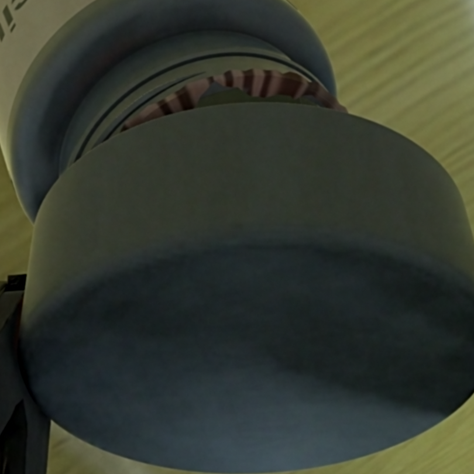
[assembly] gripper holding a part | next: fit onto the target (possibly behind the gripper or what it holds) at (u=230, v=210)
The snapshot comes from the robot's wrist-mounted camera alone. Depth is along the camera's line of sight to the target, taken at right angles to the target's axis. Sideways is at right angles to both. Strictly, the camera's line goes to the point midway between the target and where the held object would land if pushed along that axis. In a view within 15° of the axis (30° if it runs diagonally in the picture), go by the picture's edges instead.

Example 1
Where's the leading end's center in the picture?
(249, 254)
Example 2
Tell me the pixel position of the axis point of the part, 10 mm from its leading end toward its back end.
(254, 328)
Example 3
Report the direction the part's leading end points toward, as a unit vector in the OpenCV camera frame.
[-0.02, -0.71, 0.70]
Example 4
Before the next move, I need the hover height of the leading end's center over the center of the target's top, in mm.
11
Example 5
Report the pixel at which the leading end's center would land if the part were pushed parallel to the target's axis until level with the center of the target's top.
(216, 202)
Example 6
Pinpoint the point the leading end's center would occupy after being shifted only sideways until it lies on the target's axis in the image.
(265, 263)
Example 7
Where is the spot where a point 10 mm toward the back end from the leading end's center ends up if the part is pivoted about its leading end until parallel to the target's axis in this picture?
(284, 310)
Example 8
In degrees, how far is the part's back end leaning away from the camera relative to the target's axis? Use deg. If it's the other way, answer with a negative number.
5
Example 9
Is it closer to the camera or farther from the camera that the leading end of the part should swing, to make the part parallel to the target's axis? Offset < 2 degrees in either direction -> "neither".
Farther
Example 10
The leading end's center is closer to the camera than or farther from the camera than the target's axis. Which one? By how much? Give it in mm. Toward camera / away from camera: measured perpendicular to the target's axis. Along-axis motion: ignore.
3 mm closer
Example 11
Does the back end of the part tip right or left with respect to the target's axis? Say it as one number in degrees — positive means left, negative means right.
23
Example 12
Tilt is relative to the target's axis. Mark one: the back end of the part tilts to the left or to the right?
left
